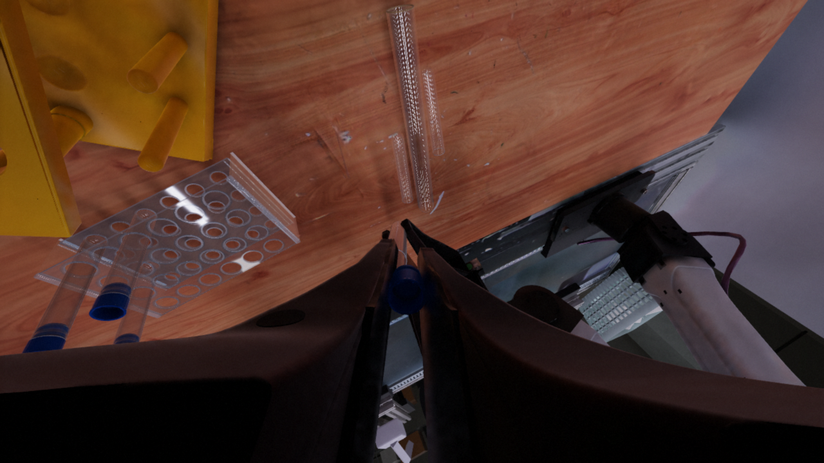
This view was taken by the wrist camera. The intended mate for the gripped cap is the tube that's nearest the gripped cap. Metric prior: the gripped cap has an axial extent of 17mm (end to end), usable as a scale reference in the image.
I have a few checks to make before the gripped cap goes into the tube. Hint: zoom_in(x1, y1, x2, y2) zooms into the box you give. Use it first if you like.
zoom_in(350, 220, 450, 320)
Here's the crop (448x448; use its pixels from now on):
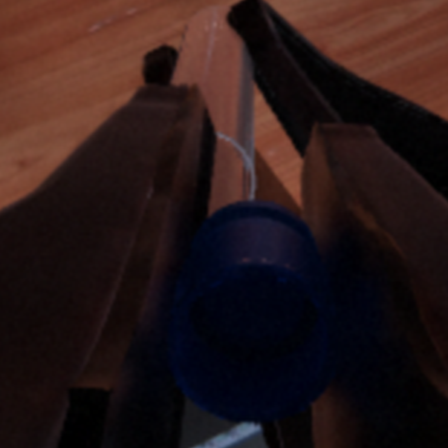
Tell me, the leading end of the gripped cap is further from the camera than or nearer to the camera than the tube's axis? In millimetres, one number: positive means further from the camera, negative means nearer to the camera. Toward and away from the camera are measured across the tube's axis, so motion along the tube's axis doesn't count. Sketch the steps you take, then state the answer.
Leading end at (254, 252), tube at (198, 182)
Gap along the axis ≈ 25.4 mm
Pushed straight in, it lands at (254, 159)
Its miss has a component of 26.2 px nearer to the camera
Scale that way ≈ 8.8 px/mm
Offset = 26.2 / 8.8 = 3.0 mm
Final answer: -3.0
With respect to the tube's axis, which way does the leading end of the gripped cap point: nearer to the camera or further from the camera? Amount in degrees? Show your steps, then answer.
If it were straight, the gripped cap would be seen about 23° from end-on
It's seen about 24° from end-on
Its rear end leans 24 - 23 = 1° further from the camera, so its leading end points nearer to the camera
Final answer: nearer, 1°
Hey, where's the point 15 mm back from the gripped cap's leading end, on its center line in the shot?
(253, 334)
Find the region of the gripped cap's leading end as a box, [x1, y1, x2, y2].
[191, 193, 317, 310]
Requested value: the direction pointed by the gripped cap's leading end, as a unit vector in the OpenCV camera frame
[-0.02, -0.24, 0.97]
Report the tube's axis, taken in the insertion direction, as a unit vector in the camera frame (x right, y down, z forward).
[-0.02, -0.23, 0.97]
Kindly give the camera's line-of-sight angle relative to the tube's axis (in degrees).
20°
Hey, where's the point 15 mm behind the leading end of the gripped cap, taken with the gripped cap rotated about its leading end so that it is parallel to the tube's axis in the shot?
(254, 332)
